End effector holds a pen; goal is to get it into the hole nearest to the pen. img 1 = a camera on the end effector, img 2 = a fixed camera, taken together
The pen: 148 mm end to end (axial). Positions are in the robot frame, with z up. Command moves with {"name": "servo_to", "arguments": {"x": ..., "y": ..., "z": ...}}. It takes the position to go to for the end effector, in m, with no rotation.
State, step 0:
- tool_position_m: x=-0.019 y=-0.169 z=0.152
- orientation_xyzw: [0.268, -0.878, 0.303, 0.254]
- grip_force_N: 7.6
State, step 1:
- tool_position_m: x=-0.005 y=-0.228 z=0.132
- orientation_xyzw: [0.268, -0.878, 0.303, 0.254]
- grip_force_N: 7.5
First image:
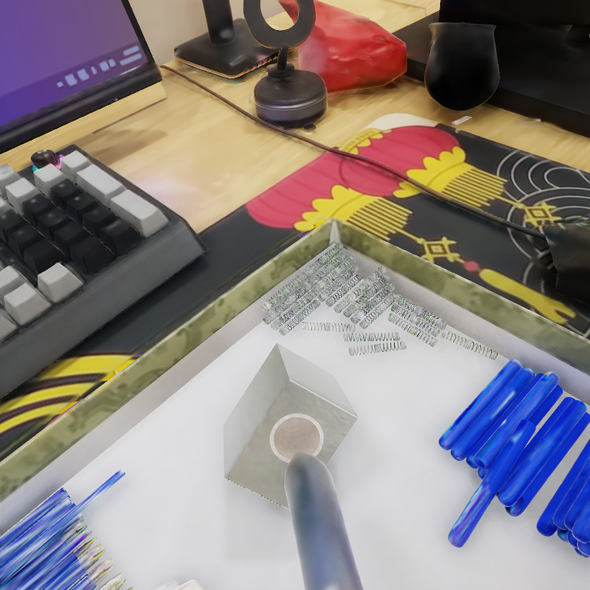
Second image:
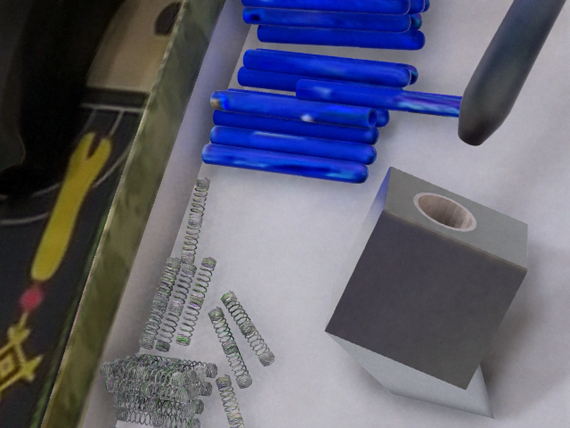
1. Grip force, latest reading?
7.5 N
